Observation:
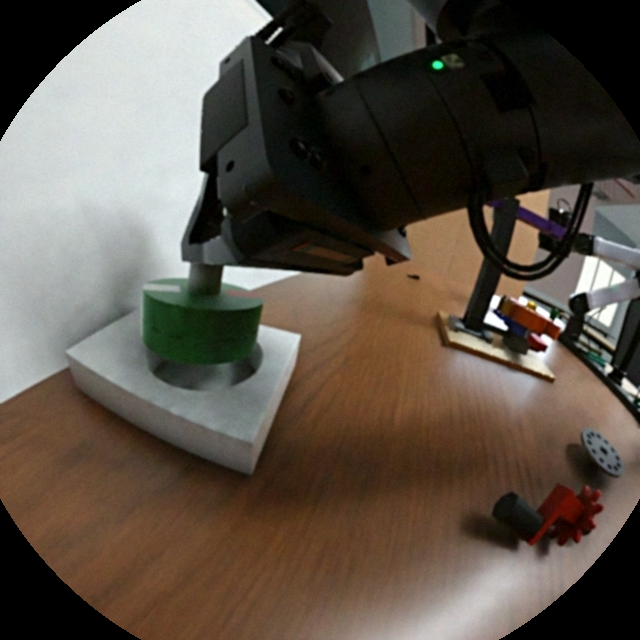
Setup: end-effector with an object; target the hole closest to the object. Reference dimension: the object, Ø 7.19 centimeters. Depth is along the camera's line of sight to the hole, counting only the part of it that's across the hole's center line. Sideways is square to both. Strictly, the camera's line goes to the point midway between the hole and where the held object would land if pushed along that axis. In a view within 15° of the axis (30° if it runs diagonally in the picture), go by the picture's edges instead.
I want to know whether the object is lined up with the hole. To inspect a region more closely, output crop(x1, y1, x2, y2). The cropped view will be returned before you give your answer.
crop(90, 180, 400, 490)
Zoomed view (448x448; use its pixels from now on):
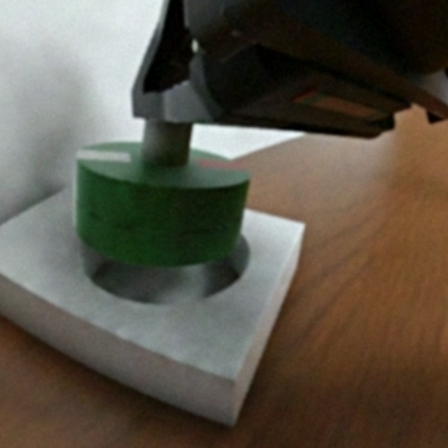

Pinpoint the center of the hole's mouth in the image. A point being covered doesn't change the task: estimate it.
[164, 245]

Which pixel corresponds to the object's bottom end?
[157, 225]

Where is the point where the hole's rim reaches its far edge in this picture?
[163, 206]

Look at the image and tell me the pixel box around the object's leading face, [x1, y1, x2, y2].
[74, 196, 240, 267]

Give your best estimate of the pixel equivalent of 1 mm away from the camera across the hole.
1.3

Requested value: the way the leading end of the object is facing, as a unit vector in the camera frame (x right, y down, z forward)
[-0.23, 0.94, 0.26]

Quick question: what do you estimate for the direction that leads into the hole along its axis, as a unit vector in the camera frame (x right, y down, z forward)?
[-0.20, 0.90, 0.38]

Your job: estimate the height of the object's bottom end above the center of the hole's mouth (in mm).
8 mm

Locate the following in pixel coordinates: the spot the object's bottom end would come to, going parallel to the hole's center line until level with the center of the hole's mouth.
[158, 241]

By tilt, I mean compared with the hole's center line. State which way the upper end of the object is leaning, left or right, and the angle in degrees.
Right, 5 degrees

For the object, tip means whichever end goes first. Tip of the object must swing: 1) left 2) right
2

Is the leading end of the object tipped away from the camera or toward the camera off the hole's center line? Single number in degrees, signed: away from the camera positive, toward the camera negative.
-6

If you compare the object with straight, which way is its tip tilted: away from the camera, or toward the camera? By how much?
Toward the camera, 6 degrees

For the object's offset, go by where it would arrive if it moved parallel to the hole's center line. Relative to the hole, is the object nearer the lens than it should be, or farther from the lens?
Farther

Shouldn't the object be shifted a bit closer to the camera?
Yes
